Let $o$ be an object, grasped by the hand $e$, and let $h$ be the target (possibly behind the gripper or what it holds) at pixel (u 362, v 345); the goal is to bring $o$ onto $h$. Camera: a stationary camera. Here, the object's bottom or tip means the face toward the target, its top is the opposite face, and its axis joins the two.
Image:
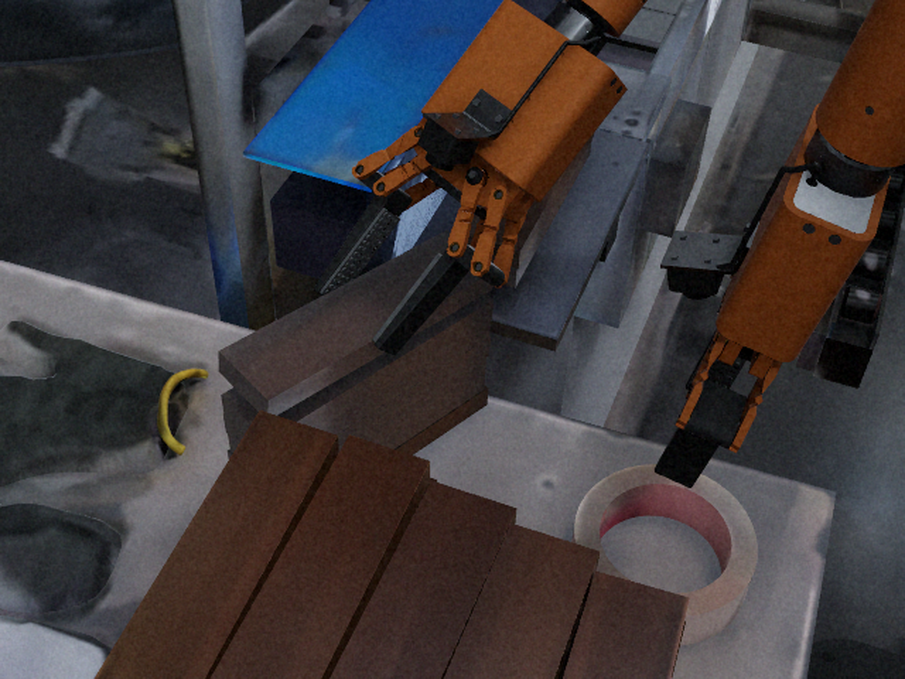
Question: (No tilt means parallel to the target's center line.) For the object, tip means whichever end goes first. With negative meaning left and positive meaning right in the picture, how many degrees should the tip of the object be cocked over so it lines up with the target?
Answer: 6°
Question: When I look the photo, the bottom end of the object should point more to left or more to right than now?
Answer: right
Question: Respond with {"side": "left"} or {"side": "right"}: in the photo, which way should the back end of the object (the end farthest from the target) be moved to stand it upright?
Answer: {"side": "left"}
